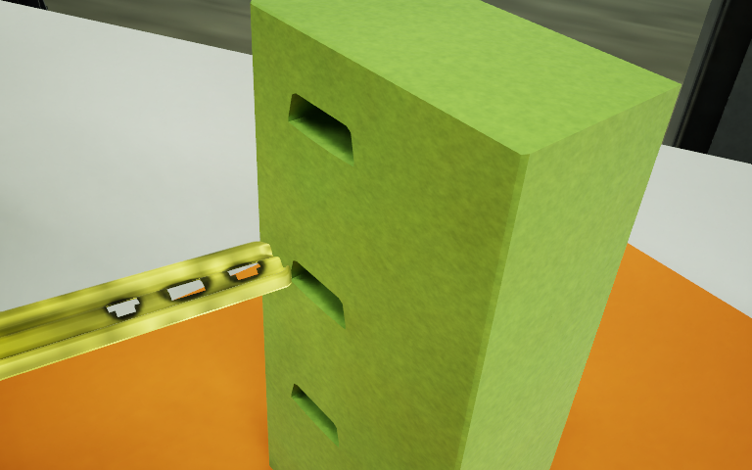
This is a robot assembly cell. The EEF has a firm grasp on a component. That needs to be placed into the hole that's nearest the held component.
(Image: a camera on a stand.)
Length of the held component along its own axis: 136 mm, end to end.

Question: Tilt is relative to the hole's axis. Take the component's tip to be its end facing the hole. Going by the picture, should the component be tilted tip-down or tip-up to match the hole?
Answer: tip-up
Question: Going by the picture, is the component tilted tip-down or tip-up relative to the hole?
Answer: tip-down
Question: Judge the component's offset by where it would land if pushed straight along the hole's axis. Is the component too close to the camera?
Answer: Yes.
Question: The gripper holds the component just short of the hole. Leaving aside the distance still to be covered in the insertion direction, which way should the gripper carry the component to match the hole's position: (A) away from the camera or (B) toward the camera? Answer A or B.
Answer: A
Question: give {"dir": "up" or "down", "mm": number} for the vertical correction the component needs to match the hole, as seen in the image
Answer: {"dir": "down", "mm": 8.8}
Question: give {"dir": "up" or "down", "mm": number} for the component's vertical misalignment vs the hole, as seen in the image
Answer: {"dir": "up", "mm": 8.8}
